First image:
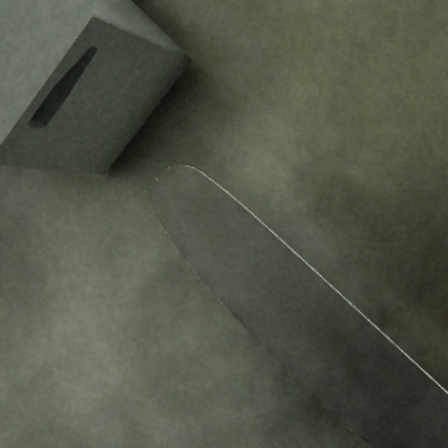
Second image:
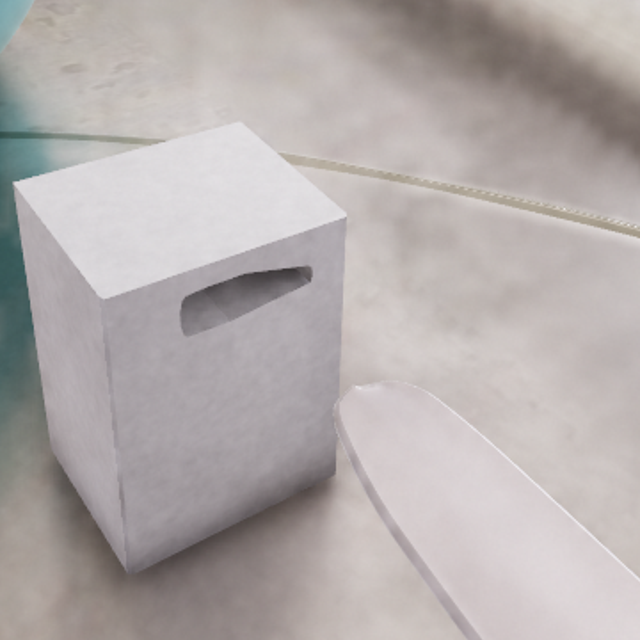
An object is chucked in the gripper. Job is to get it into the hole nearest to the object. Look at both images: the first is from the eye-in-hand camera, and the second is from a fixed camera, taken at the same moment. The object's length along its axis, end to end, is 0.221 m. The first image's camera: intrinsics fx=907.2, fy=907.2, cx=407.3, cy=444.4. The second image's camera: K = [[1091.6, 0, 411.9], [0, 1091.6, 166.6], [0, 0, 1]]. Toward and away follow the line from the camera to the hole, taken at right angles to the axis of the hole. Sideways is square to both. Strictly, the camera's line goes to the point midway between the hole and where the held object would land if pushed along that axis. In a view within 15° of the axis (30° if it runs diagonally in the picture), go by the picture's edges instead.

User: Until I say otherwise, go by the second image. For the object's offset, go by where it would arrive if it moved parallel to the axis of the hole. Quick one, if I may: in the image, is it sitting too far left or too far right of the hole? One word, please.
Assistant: right
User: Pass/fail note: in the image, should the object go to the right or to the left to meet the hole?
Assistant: To the left
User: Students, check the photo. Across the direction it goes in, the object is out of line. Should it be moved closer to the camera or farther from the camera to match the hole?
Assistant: Farther
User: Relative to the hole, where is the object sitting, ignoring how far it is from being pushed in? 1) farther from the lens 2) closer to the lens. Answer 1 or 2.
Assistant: 2
